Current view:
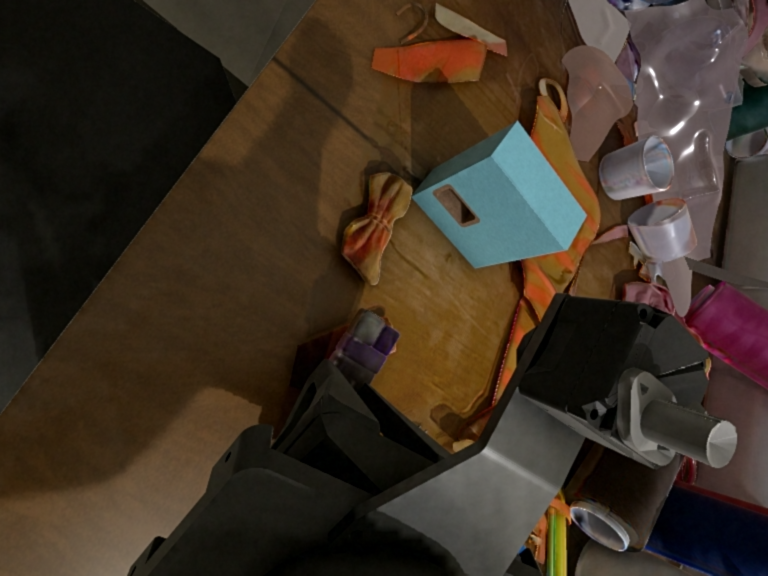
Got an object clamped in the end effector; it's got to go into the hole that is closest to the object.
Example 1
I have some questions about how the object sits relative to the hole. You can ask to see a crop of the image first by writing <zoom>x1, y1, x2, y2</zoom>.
<zoom>210, 160, 500, 450</zoom>
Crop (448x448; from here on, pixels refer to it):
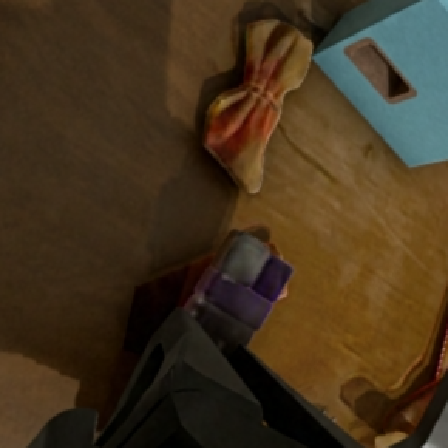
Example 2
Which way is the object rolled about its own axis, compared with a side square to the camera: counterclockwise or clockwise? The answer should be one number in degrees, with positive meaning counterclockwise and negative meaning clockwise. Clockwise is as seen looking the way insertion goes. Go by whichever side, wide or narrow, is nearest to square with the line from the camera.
-20.5
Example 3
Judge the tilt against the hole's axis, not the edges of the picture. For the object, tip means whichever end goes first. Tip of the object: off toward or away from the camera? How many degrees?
Toward, 15.8°
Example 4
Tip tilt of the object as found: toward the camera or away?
As found, the tip is tilted 15.8° toward the camera.
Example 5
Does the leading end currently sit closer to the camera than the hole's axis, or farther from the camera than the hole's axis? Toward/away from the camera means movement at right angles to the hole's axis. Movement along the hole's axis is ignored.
closer
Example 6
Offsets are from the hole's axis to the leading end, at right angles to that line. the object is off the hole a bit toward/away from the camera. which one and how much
toward, 7 mm
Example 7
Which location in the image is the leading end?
[264, 245]
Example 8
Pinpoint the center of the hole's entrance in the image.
[380, 72]
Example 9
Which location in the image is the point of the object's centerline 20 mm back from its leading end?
[230, 301]
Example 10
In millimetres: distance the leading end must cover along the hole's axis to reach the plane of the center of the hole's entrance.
83 mm
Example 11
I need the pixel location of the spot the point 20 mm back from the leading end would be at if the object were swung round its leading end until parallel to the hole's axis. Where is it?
[226, 296]
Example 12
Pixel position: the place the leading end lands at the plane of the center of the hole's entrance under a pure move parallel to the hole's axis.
[394, 68]
